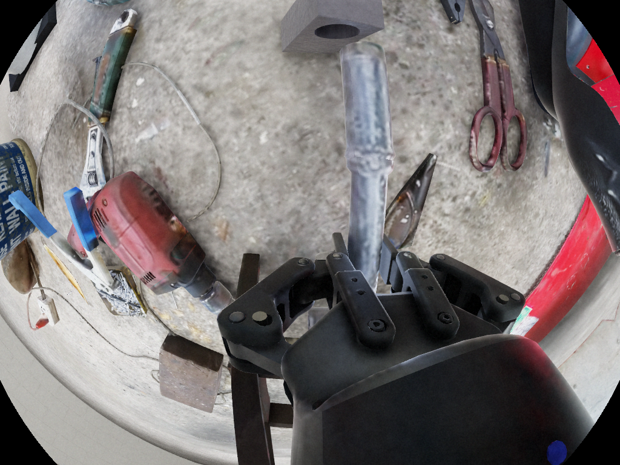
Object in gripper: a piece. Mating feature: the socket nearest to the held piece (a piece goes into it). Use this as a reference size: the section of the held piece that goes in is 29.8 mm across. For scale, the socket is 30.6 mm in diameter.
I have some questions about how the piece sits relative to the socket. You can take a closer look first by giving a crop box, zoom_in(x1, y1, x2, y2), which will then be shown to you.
zoom_in(230, 0, 470, 240)
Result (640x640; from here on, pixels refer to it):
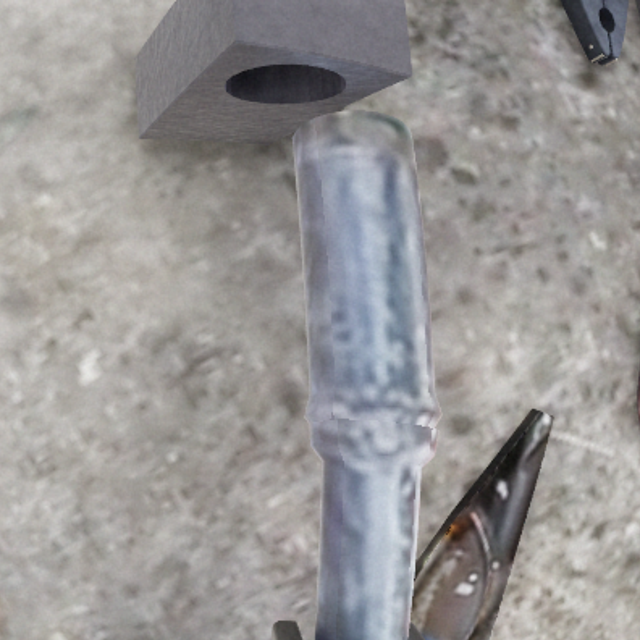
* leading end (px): [352, 139]
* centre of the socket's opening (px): [285, 85]
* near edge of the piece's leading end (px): [352, 110]
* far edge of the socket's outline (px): [289, 104]
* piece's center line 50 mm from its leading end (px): [370, 323]
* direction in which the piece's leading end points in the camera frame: [-0.05, -0.97, -0.24]
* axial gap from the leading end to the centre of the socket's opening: 16 mm
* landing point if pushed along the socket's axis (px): [348, 83]
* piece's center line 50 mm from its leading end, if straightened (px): [358, 327]
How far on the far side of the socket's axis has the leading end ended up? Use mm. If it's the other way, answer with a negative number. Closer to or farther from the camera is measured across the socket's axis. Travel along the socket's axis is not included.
-1
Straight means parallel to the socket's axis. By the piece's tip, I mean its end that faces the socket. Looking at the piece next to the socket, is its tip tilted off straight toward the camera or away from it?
Its tip is tilted off away from the camera.
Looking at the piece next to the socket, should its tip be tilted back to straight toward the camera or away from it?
Its tip should be tilted back toward the camera.
